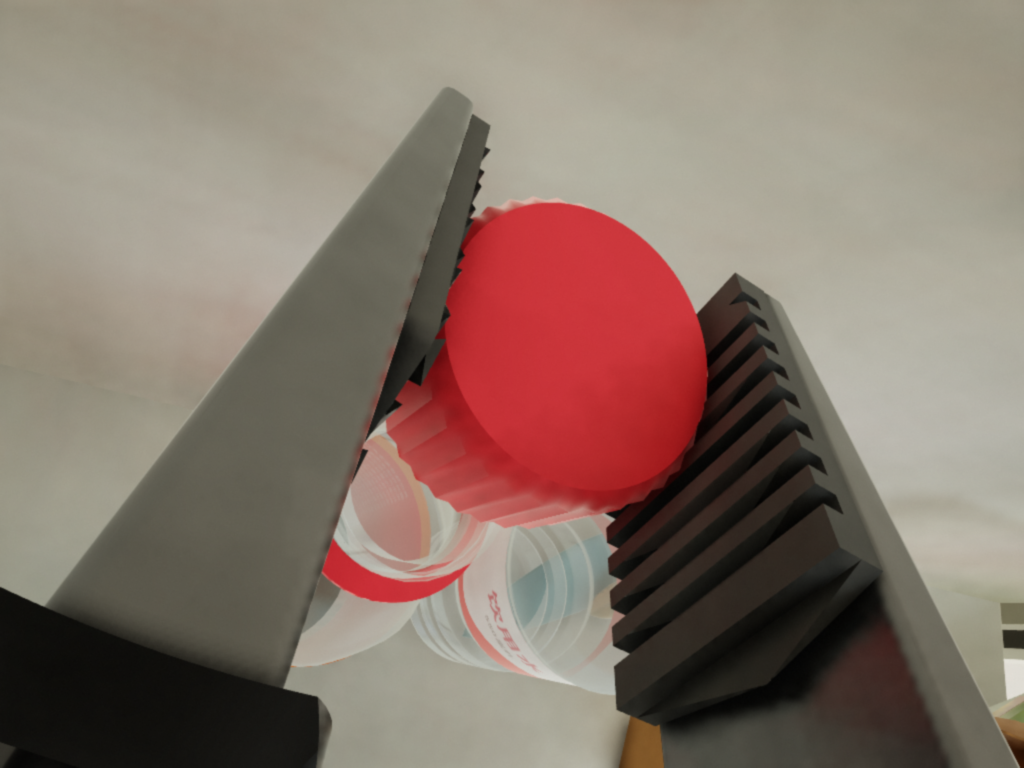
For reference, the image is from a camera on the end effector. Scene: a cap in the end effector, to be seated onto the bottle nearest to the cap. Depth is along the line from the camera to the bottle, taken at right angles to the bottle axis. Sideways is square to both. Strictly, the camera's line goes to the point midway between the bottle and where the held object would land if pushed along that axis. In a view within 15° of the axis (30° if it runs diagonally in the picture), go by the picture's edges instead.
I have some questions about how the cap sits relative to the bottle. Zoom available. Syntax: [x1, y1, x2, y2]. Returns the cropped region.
[270, 160, 740, 630]
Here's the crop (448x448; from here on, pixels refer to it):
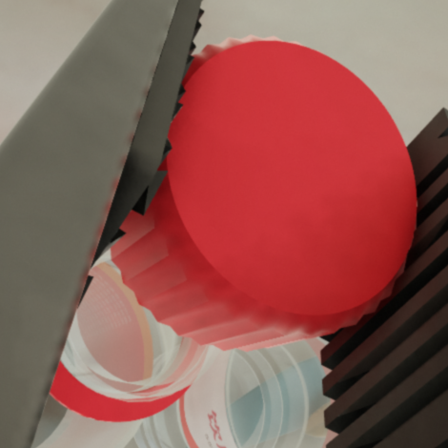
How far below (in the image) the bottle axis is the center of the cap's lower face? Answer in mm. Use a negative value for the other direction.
-6.0
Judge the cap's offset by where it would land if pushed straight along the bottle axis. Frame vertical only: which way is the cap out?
Toward the top
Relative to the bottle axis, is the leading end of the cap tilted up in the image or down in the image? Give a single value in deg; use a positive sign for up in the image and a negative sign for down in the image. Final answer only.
-0.6
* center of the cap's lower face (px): [227, 217]
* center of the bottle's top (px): [150, 308]
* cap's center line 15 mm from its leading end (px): [294, 175]
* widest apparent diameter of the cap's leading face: 268 px
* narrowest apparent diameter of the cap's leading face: 233 px
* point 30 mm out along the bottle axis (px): [239, 271]
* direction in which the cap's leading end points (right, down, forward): [-0.43, 0.27, 0.86]
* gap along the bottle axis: 30.3 mm
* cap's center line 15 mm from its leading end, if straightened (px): [294, 177]
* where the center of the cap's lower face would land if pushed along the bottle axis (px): [141, 268]
